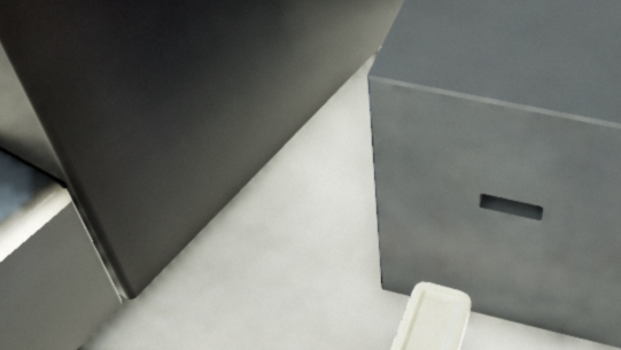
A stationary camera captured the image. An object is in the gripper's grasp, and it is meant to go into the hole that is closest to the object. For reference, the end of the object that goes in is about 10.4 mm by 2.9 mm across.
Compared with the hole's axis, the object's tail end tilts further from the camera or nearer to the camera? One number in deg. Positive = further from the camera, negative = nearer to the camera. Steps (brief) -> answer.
If it were straight, the object would be seen about 58° from end-on
It's seen about 57° from end-on
Its tail end leans 58 - 57 = 1° nearer to the camera, so its leading end points further from the camera
Answer: -1
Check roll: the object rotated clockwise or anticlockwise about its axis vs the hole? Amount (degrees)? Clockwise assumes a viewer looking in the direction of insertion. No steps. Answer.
clockwise, 1°
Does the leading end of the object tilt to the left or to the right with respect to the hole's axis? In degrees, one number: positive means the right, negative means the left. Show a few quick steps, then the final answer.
Leading end at (444, 291)
10 mm back along its center line: (426, 345)
If it were straight, that would be at (427, 346)
The difference has a component of 1.3 px to the left
At about 6.58 px/mm, that's 1.3 / 6.58 = 0.2 mm
Its tail end leans asin(0.2 / 10) = 1° that way, so its leading end points to the right
Answer: 1
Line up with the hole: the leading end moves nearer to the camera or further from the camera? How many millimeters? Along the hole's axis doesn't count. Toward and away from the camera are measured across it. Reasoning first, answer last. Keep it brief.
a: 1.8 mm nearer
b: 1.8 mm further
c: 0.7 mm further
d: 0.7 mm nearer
Leading end at (444, 291), hole at (510, 207)
Gap along the axis ≈ 21.0 mm
Pushed straight in, it lands at (474, 194)
Its miss has a component of 2.3 px nearer to the camera
Scale that way ≈ 3.5 px/mm
Offset = 2.3 / 3.5 = 0.7 mm
Answer: c
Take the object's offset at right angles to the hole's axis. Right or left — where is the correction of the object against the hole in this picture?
Right
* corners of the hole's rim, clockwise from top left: (479, 192), (543, 206), (541, 221), (478, 207)
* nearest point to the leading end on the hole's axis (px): (484, 306)
